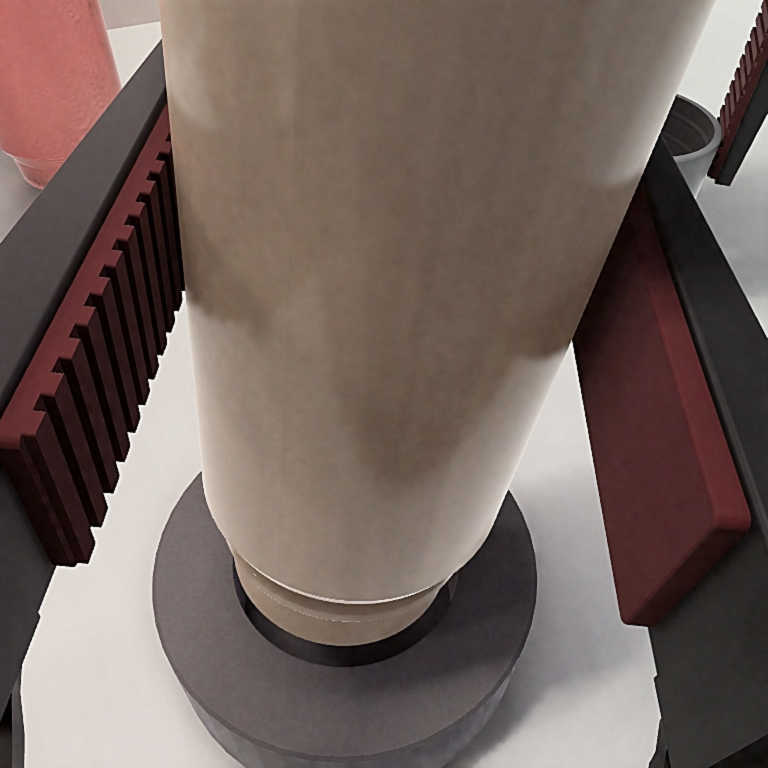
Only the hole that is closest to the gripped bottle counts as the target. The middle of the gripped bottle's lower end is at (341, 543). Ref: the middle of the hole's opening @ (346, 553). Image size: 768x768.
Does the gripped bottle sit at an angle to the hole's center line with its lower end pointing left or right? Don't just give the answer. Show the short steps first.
Lower end at (341, 543)
50 mm back along its center line: (366, 388)
If it were straight, that would be at (335, 396)
The difference has a component of 31.1 px right
At about 5.86 px/mm, that's 31.1 / 5.86 = 5.3 mm
Its rear end leans asin(5.3 / 50) = 6° that way, so its lower end points left
=> Left

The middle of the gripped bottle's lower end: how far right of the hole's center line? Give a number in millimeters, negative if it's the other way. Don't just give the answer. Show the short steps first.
Lower end at (341, 543), hole at (346, 553)
Gap along the axis ≈ 11.9 mm
Pushed straight in, it lands at (343, 569)
Its miss has a component of 4.2 px left
Scale that way ≈ 4.24 px/mm
Offset = 4.2 / 4.24 = 1.0 mm
=> -1.0

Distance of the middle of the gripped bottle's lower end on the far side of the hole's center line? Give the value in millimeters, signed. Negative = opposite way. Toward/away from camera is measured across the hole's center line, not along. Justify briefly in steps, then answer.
Lower end at (341, 543), hole at (346, 553)
Gap along the axis ≈ 11.9 mm
Pushed straight in, it lands at (343, 569)
Its miss has a component of 15.6 px toward the camera
Scale that way ≈ 3.85 px/mm
Offset = 15.6 / 3.85 = 4.1 mm
=> -4.1

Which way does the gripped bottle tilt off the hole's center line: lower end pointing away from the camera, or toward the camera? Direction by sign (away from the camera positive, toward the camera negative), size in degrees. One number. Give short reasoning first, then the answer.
If it were straight, the gripped bottle would be seen about 29° from end-on
It's seen about 32° from end-on
Its rear end leans 32 - 29 = 3° away from the camera, so its lower end points toward the camera
=> -3
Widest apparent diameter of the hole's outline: 227 px
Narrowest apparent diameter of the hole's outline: 204 px
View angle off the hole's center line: 29°
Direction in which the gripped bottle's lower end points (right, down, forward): [-0.13, 0.69, 0.71]
